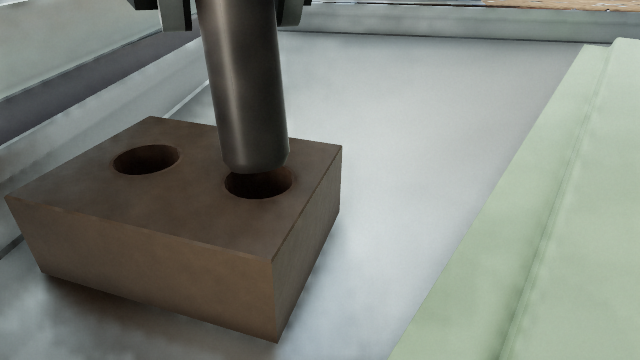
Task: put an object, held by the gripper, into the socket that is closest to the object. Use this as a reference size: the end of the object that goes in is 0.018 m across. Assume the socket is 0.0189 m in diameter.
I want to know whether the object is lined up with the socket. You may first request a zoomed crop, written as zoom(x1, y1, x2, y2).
zoom(90, 0, 430, 340)
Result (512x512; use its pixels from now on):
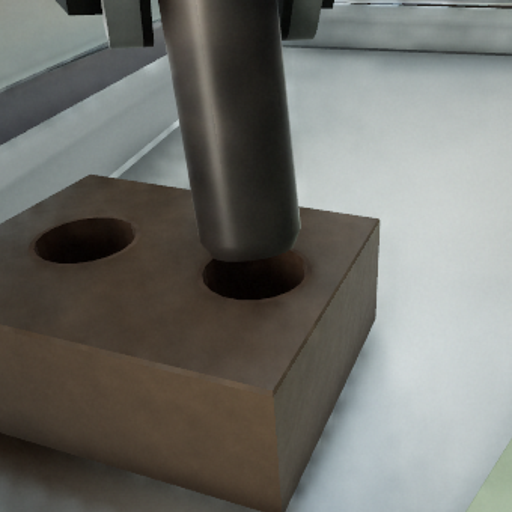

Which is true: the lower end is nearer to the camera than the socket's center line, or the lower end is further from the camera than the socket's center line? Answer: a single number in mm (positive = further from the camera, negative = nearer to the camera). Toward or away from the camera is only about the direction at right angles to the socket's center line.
0.0

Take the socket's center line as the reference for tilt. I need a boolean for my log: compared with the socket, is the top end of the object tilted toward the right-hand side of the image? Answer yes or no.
no

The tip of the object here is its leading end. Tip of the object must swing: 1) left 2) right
1

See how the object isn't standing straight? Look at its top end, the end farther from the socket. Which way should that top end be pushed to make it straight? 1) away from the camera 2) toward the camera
2

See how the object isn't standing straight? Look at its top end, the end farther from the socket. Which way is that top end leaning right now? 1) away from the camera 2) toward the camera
1

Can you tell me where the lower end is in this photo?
(252, 249)

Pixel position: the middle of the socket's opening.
(255, 270)

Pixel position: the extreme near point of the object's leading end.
(253, 261)

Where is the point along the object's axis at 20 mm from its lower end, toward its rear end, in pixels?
(237, 135)

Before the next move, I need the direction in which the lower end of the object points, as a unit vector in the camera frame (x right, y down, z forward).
[0.08, 0.95, 0.31]

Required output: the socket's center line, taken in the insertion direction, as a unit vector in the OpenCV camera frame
[-0.01, 0.85, 0.53]

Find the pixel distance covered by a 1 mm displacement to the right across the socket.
5.5

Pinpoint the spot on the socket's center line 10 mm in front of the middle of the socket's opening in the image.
(251, 221)

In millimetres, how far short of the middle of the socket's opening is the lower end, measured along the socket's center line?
4.6 mm

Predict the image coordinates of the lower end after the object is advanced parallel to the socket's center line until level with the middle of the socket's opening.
(254, 270)
